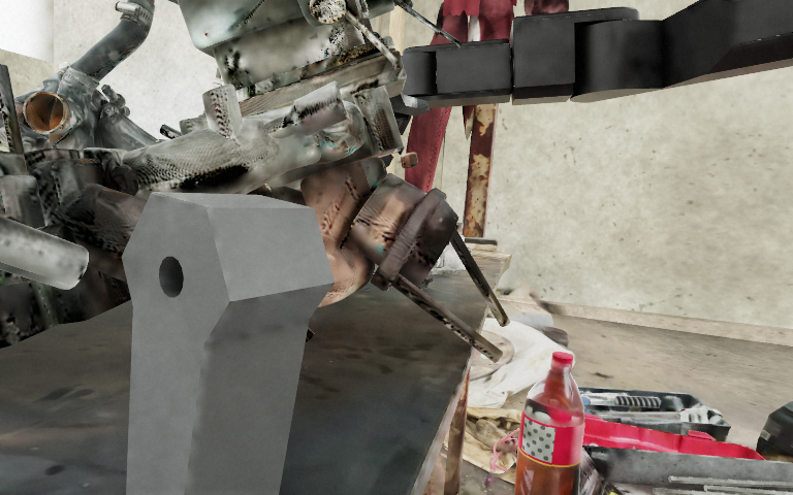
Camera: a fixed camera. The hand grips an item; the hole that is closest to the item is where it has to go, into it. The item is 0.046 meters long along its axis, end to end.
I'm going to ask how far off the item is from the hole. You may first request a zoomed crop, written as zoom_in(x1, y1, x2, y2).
zoom_in(0, 140, 250, 390)
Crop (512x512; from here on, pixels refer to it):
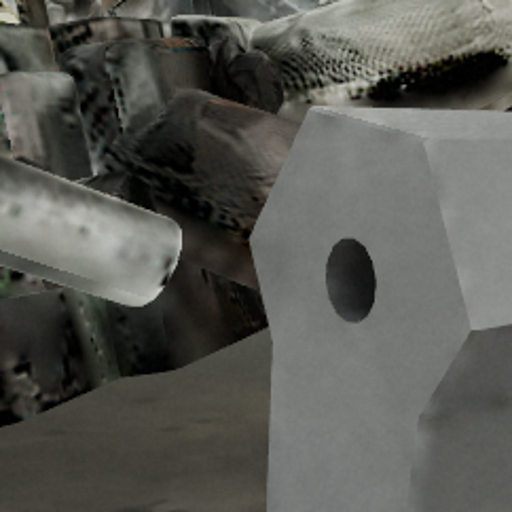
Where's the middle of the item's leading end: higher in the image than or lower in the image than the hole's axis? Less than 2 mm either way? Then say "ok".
higher
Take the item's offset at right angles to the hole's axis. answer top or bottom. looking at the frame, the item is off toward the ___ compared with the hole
top
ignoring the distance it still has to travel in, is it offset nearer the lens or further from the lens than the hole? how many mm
further from the lens, 0.7 mm
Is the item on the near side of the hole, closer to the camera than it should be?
No
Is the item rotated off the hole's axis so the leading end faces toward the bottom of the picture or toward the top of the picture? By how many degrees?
down, 25°
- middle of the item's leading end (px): (158, 264)
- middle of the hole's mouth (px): (350, 280)
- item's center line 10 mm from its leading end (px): (40, 224)
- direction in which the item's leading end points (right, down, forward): [0.52, 0.37, 0.77]
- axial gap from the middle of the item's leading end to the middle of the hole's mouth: 0.0185 m
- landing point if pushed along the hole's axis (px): (342, 247)
